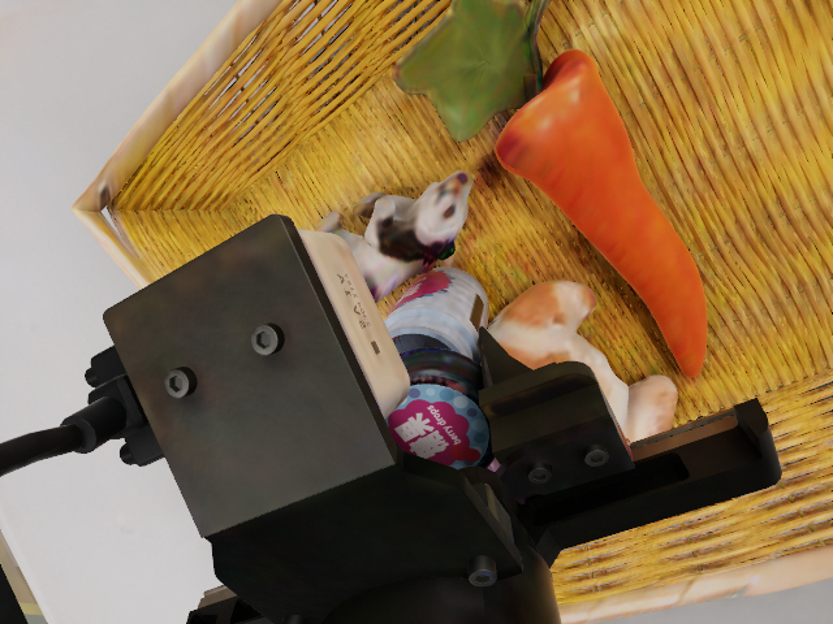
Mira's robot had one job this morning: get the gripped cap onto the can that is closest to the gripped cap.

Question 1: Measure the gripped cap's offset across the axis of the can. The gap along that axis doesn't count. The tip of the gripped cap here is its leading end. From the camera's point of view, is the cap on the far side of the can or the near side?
The far side
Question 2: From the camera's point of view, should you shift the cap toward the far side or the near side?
The near side
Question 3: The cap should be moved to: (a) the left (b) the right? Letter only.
a
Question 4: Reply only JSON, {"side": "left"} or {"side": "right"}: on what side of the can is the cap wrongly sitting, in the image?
{"side": "right"}
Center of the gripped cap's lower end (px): [432, 406]
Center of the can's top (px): [417, 377]
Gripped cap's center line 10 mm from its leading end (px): [431, 422]
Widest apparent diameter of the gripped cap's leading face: 134 px
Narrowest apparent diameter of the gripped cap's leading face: 112 px
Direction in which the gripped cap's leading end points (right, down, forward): [0.09, -0.39, 0.92]
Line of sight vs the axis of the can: 31 degrees
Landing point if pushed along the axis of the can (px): [434, 399]
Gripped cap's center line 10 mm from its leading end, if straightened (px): [427, 421]
